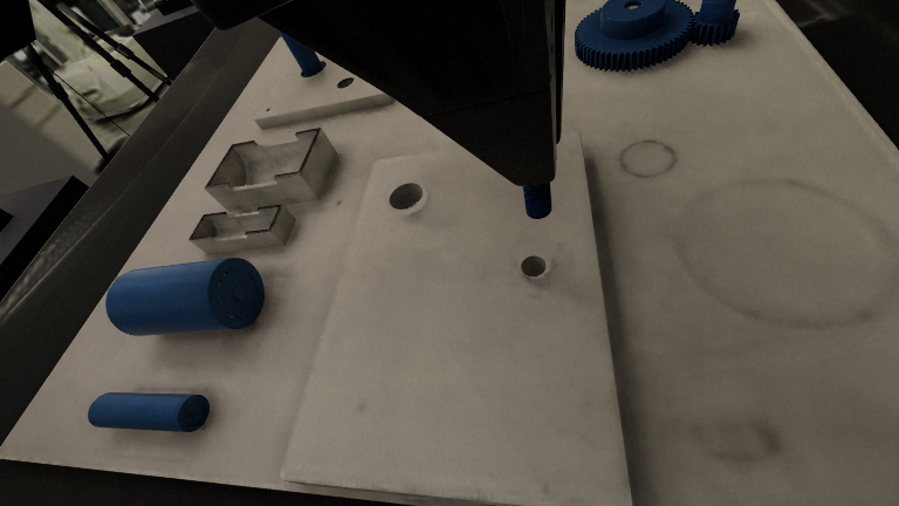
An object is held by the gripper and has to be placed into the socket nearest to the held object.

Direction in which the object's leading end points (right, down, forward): [0.25, 0.62, 0.75]
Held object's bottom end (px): [538, 210]
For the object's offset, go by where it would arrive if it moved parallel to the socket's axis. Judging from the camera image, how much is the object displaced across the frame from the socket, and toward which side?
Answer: 4.8 mm toward the right
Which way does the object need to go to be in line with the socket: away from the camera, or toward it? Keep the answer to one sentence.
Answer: It needs to go toward the camera.
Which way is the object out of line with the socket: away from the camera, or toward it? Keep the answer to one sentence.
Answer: It is out of line away from the camera.
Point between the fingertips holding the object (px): [536, 160]
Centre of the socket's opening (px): [533, 265]
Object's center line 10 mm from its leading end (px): [536, 187]
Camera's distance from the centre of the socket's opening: 14.8 cm
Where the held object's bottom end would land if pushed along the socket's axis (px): [545, 254]
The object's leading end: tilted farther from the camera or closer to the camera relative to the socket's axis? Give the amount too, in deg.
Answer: 3 degrees closer
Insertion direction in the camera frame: [0.27, 0.57, 0.78]
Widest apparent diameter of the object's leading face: 26 px
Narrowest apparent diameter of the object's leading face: 18 px
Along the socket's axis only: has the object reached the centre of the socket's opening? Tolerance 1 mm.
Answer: No
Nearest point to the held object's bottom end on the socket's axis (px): [525, 222]
